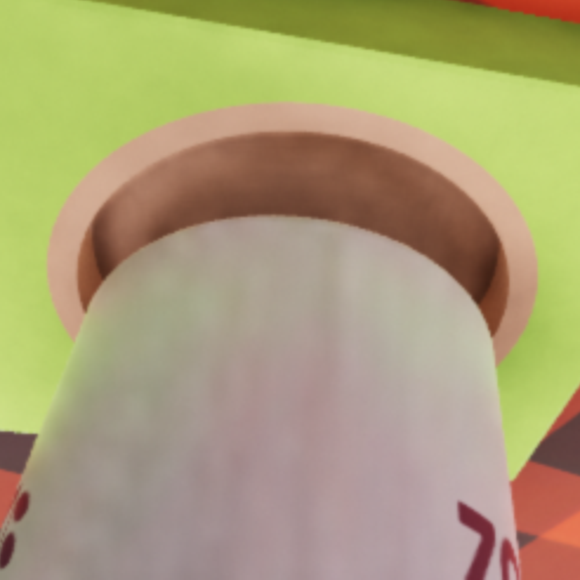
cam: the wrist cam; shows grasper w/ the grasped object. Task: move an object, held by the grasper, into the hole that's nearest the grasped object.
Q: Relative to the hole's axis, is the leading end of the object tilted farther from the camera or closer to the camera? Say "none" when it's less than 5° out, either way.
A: none

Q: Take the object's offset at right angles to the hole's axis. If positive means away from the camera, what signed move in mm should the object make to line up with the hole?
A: -12.5 mm

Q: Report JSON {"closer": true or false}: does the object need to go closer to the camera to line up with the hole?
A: {"closer": true}

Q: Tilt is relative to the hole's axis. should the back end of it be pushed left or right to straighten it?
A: right

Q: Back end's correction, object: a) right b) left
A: a
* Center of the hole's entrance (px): (294, 305)
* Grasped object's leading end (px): (290, 352)
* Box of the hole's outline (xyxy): [77, 132, 508, 423]
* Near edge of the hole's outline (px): (305, 131)
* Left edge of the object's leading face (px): (91, 336)
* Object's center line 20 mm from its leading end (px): (280, 444)
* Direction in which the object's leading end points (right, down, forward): [0.04, -0.64, 0.77]
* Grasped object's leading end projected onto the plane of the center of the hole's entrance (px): (291, 344)
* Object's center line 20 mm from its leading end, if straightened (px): (284, 443)
